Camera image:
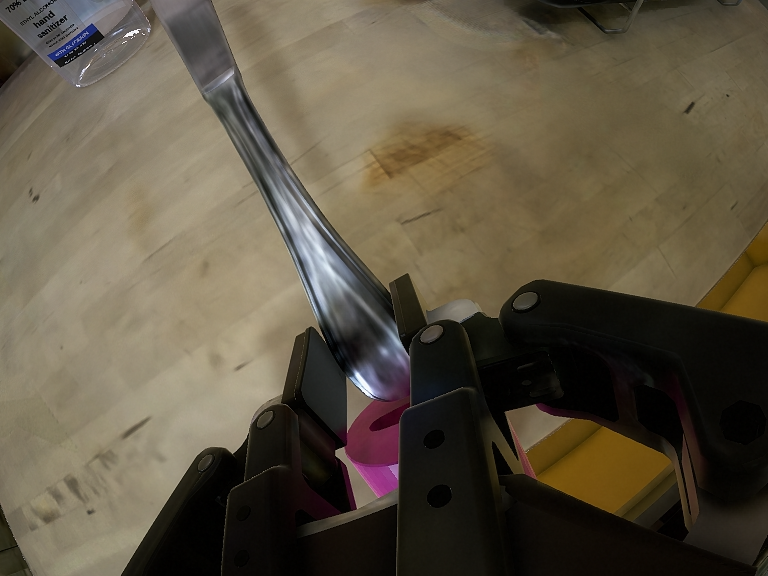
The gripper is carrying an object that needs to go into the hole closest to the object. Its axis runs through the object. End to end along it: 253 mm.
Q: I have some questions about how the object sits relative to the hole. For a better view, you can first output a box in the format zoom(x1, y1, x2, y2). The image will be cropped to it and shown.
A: zoom(110, 60, 530, 480)
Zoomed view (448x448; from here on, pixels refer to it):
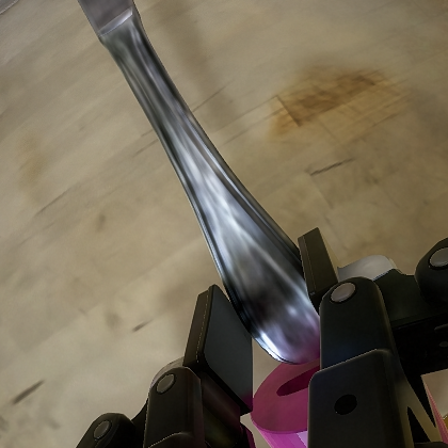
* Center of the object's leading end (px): [316, 358]
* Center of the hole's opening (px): [323, 371]
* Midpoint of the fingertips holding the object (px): [273, 286]
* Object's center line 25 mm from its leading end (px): [276, 293]
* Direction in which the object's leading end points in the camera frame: [0.50, 0.85, 0.15]
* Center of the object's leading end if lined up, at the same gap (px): [319, 366]
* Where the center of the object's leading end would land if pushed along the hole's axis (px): [320, 363]
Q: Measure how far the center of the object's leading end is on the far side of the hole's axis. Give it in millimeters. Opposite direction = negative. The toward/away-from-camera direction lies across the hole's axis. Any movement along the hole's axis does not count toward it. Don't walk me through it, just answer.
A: 6.1
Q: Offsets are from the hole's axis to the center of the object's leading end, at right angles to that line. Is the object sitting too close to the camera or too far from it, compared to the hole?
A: Too far
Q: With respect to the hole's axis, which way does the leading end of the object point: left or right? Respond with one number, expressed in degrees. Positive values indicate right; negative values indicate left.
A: 1
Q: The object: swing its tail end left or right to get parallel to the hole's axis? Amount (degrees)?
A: 1° right
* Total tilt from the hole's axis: 1°
